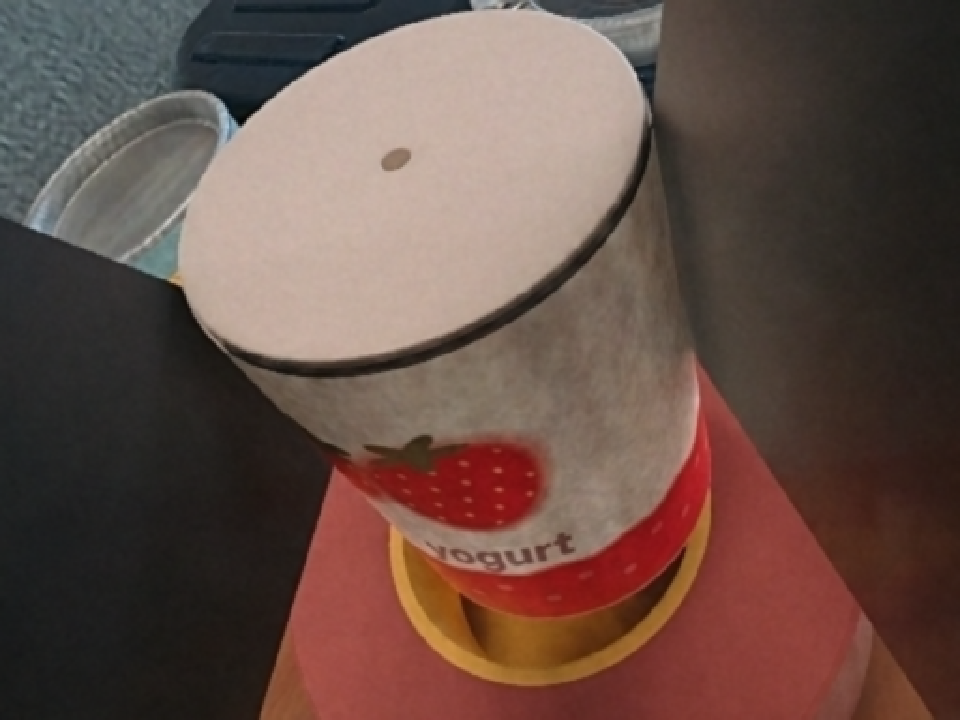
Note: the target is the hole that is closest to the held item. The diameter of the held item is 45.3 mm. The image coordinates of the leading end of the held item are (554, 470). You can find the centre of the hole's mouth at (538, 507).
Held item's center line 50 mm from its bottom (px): (438, 243)
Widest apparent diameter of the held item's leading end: 304 px
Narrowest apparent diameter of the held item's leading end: 267 px
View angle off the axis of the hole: 29.8°
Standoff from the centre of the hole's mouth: 0.79 cm
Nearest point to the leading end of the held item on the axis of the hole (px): (520, 487)
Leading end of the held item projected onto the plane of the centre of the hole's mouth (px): (570, 491)
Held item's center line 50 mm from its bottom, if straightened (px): (397, 265)
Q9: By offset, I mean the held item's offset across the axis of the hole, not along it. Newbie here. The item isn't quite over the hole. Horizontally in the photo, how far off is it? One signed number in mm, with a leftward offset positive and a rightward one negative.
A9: -5.5 mm
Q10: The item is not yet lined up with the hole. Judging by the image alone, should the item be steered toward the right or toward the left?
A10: Toward the left
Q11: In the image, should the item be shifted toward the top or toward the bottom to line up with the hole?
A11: Toward the bottom
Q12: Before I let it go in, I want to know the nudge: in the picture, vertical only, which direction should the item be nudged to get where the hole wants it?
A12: Down
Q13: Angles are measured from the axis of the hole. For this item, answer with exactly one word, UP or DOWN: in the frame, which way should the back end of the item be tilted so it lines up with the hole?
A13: DOWN
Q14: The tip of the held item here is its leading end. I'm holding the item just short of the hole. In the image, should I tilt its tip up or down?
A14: Up
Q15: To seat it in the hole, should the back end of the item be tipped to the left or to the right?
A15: left
